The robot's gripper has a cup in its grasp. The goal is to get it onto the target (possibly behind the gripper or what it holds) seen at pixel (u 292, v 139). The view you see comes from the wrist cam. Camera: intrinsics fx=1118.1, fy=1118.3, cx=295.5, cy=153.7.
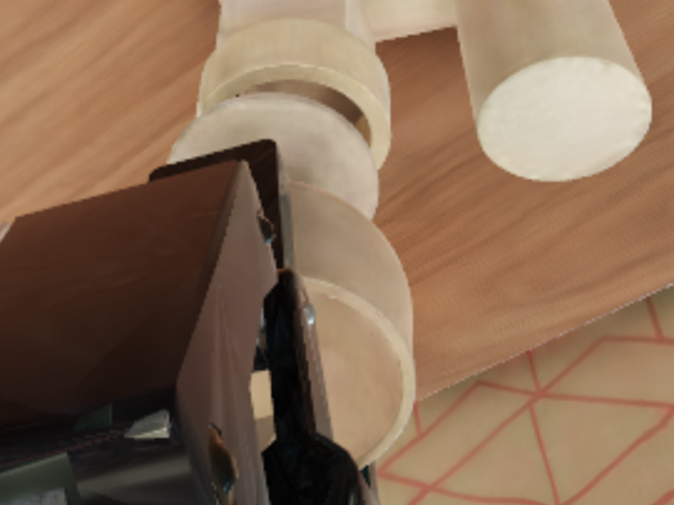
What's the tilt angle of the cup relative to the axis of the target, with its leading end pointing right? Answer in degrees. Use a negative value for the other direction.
-1
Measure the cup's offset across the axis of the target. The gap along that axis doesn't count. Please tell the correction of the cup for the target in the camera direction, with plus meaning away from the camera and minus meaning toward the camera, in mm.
+1.8 mm
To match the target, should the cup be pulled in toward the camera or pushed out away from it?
Pushed out
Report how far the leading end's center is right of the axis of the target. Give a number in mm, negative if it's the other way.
-3.8
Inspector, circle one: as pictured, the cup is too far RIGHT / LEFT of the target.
Left
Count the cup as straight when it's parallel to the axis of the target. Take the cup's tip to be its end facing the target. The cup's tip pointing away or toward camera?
away
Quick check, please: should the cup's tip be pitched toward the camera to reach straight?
Yes
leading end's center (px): (271, 181)
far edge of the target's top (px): (288, 205)
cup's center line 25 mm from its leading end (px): (269, 260)
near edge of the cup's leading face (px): (275, 89)
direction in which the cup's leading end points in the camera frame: [0.00, -0.54, 0.84]
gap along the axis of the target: 13.8 mm
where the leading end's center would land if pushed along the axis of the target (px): (274, 132)
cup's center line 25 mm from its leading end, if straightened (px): (265, 282)
